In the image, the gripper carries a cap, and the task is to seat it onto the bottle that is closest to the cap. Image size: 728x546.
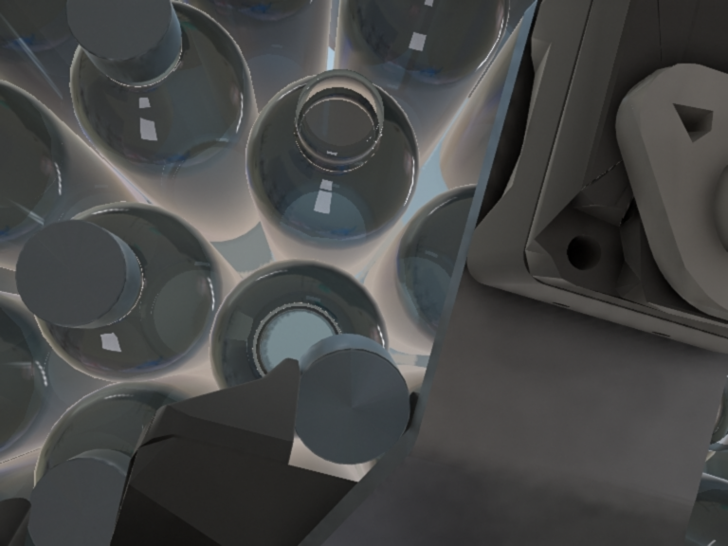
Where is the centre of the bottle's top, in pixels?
(298, 348)

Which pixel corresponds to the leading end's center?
(346, 387)

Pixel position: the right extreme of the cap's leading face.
(400, 386)

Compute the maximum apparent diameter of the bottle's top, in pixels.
92

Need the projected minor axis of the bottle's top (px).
90

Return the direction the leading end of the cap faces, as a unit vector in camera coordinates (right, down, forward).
[-0.10, -0.13, 0.99]

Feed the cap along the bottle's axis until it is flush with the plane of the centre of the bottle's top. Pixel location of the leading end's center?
(343, 385)

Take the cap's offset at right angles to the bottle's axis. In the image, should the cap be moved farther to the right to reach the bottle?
No

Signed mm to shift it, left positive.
12.4 mm

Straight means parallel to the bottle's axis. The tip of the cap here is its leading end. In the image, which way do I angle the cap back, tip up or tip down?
Tip down

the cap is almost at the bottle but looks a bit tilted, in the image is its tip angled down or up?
its tip is angled up.

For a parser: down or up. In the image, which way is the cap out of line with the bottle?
down

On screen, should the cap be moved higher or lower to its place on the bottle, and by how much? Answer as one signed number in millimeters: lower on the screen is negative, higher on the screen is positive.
+9.9 mm
